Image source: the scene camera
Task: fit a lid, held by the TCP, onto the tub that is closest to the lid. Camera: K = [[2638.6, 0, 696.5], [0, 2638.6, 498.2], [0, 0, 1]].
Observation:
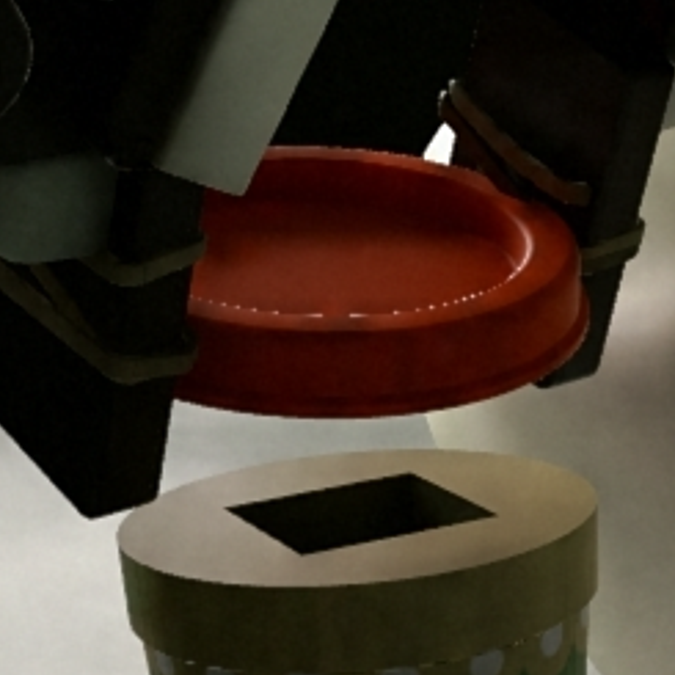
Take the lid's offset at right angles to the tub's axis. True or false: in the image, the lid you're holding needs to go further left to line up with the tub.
False

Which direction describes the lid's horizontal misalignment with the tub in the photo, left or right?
Left

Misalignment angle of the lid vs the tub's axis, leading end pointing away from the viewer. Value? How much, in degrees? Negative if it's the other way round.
11

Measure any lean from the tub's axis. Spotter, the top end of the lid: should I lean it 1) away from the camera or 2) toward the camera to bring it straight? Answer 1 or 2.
1

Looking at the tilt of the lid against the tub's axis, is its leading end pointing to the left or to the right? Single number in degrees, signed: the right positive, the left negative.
-6

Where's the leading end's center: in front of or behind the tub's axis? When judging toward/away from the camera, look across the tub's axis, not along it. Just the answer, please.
Behind

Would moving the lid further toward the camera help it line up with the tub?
Yes

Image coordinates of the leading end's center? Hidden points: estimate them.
[320, 305]

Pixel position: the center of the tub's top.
[358, 509]

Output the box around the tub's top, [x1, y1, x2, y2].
[118, 445, 594, 585]

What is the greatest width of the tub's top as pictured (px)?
477

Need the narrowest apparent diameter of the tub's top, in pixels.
134

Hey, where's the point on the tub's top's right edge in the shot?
[596, 488]

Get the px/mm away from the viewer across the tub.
2.9

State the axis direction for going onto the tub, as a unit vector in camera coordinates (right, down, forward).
[0.05, 0.96, 0.29]

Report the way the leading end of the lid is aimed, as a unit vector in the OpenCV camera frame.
[-0.08, 0.89, 0.45]

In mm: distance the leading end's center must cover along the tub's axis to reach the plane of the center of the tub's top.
19.7 mm

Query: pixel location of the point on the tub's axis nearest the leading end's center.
[340, 311]

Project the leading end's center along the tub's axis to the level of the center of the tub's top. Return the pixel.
[338, 500]

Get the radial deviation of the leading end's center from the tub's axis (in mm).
4.2
